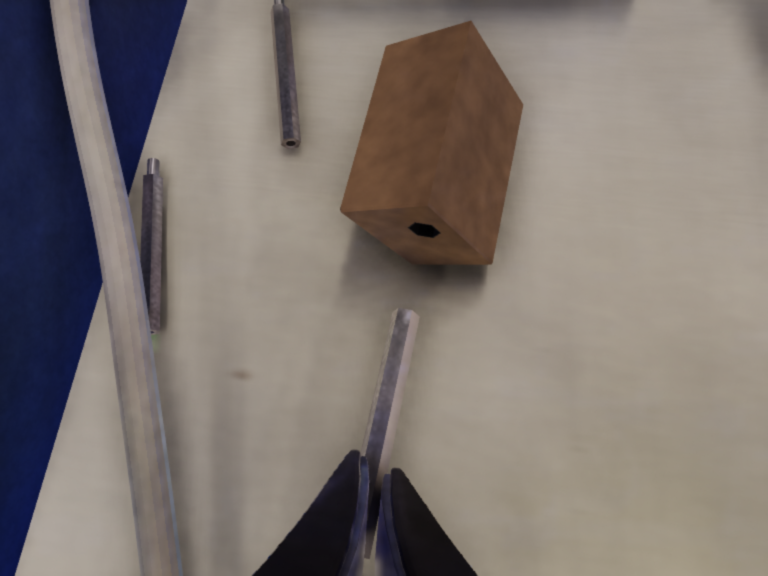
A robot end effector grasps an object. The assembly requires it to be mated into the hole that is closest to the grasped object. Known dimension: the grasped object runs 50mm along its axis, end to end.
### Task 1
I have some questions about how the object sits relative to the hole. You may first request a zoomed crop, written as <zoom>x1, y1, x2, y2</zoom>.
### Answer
<zoom>240, 100, 580, 440</zoom>
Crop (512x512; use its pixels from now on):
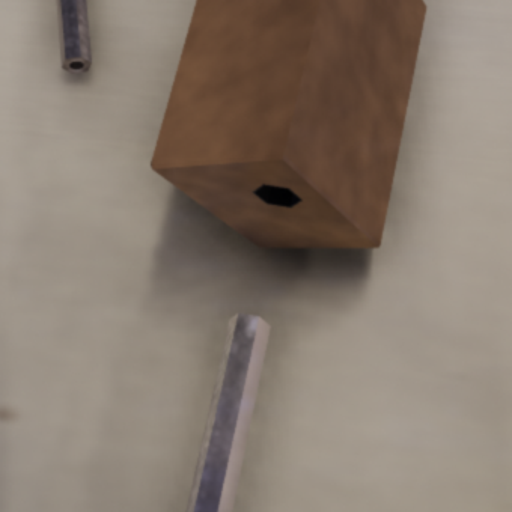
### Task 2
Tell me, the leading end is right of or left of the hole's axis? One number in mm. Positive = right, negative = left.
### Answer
0.3
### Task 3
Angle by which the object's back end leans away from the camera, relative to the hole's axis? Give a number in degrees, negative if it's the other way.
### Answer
-8.2
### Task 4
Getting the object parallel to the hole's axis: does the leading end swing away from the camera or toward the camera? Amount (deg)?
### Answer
Toward, 8.2 degrees
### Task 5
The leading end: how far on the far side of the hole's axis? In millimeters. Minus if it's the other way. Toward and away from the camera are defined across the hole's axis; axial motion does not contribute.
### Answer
0.5
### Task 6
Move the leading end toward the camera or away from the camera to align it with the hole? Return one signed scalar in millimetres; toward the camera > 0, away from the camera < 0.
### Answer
0.5
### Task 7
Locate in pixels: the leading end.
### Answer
(250, 322)
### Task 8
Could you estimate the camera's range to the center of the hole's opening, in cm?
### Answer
11.6 cm
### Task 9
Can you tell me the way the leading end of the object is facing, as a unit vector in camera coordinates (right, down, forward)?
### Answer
[0.21, -0.89, 0.40]
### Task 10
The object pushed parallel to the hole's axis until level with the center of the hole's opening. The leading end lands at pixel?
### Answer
(279, 198)
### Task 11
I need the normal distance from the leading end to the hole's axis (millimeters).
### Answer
0.6 mm
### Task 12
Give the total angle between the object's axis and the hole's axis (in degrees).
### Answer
8.3 degrees
